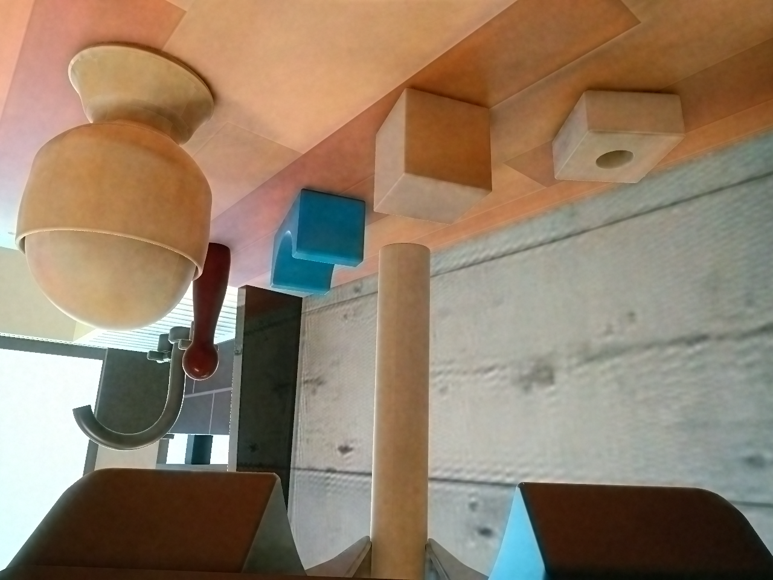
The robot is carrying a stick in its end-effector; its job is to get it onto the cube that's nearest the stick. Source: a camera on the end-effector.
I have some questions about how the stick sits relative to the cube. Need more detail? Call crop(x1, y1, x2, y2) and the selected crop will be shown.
crop(220, 20, 650, 450)
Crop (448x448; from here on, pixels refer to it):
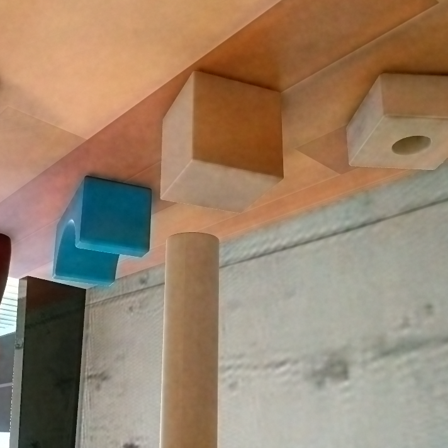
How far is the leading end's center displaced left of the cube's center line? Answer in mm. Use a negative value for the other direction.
8
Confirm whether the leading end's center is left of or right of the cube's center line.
left
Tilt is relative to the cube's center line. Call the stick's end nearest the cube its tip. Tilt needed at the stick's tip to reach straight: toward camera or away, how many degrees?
Away, 5°
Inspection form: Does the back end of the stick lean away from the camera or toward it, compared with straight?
The back end leans 5° away from the camera.
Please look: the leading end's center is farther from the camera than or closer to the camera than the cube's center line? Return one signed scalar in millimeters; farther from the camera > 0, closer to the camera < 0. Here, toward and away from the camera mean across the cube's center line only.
-5
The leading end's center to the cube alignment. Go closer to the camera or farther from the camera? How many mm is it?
5 mm farther
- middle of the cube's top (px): (219, 189)
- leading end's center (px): (192, 239)
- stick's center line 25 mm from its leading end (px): (191, 325)
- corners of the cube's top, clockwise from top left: (192, 159), (285, 178), (241, 214), (159, 200)
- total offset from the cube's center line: 9 mm
